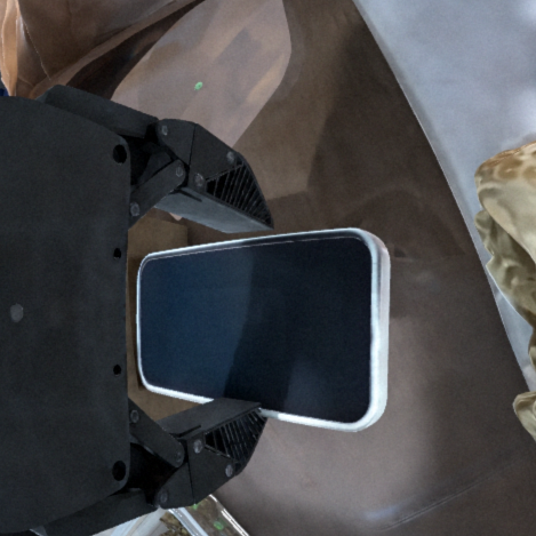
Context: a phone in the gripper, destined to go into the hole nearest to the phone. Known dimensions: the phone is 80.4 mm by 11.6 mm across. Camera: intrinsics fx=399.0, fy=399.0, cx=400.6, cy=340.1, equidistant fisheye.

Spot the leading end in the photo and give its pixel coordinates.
(143, 322)
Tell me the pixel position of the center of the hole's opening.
(139, 321)
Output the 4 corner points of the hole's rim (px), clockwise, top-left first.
(127, 253), (144, 255), (155, 387), (138, 391)
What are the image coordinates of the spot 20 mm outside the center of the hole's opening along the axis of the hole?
(161, 318)
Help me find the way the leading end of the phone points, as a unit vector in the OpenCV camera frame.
[-0.94, -0.05, 0.34]
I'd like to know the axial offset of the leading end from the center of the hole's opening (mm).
4.1 mm
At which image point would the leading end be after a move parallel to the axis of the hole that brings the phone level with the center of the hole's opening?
(138, 322)
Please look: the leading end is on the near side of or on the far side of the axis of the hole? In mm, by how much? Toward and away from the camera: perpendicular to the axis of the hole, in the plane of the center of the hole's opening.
Near side, 0.5 mm
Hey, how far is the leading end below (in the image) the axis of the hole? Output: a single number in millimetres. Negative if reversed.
+0.5
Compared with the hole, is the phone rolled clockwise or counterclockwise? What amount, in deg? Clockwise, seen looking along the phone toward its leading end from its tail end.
Clockwise, 1.5°
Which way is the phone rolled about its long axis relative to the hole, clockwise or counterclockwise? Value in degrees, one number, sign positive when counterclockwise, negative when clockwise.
-1.5
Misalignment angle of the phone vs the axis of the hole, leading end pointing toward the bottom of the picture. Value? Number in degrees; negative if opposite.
-5.3
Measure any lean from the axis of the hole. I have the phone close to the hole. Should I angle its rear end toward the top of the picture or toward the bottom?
Top
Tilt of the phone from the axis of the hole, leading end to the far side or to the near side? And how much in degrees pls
Far side, 11.3°
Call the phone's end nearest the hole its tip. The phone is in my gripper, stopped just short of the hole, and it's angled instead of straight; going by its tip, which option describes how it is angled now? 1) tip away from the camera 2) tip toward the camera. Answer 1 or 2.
1
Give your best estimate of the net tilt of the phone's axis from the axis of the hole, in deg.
12.5°
